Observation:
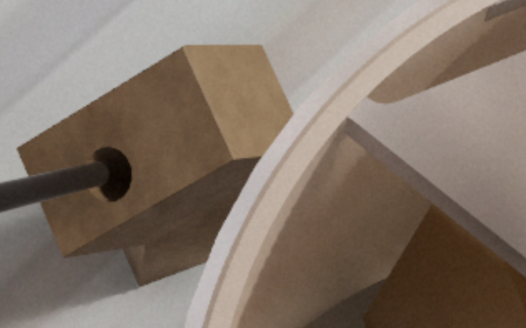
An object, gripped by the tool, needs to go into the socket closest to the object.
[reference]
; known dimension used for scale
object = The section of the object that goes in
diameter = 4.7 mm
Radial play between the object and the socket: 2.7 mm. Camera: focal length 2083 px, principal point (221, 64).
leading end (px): (99, 173)
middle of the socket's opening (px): (108, 174)
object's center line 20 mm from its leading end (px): (44, 186)
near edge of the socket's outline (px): (132, 172)
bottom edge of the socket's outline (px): (111, 202)
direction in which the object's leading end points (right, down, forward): [0.42, -0.07, 0.90]
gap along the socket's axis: 8.3 mm
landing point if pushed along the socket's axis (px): (123, 170)
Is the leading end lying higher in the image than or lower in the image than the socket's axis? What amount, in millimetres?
0.4 mm higher
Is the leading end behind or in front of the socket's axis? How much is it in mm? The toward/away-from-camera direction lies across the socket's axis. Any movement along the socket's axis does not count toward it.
3.4 mm in front
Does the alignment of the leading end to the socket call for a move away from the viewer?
yes
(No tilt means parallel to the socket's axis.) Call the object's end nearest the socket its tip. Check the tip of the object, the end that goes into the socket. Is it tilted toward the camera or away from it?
Away from it
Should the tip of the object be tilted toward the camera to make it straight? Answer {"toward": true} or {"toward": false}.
{"toward": true}
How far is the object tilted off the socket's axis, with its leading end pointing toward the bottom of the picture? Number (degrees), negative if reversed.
-4
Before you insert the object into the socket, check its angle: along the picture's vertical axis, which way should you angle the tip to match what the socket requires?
Down
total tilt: 5°
